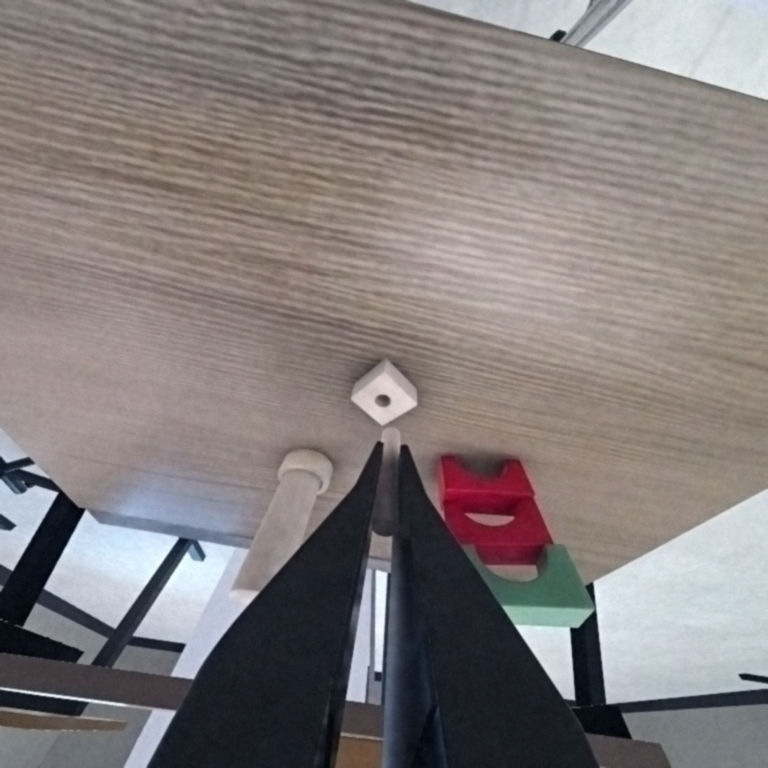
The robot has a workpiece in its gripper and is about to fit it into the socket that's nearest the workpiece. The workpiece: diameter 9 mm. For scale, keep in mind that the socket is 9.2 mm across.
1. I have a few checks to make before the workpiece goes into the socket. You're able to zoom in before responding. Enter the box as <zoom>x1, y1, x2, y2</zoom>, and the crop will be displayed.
<zoom>310, 370, 450, 510</zoom>
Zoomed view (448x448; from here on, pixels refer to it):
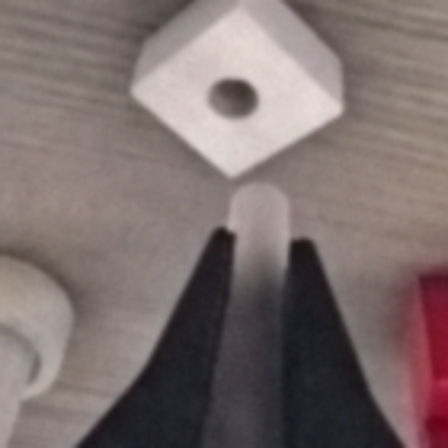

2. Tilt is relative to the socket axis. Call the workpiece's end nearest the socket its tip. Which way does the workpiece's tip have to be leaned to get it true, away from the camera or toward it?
Toward

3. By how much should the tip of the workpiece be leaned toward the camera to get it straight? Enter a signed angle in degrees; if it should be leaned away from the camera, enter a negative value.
8°

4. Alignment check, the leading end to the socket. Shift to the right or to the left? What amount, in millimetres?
6 mm left

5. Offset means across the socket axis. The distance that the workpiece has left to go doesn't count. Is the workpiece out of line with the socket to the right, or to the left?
right

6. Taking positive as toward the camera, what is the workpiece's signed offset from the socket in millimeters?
+2 mm

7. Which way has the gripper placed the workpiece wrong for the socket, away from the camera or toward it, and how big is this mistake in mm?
Toward the camera, 2 mm.

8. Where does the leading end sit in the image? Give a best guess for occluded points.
(260, 204)

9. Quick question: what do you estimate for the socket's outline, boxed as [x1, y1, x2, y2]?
[207, 80, 258, 120]

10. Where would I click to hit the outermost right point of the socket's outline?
(258, 103)

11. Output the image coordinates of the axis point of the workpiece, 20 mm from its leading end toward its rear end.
(254, 299)

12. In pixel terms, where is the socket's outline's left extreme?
(207, 98)

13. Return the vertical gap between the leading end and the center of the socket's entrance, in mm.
28

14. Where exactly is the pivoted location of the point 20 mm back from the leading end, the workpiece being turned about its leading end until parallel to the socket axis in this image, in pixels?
(252, 313)

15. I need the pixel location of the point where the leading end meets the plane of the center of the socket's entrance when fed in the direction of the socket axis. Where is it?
(267, 94)
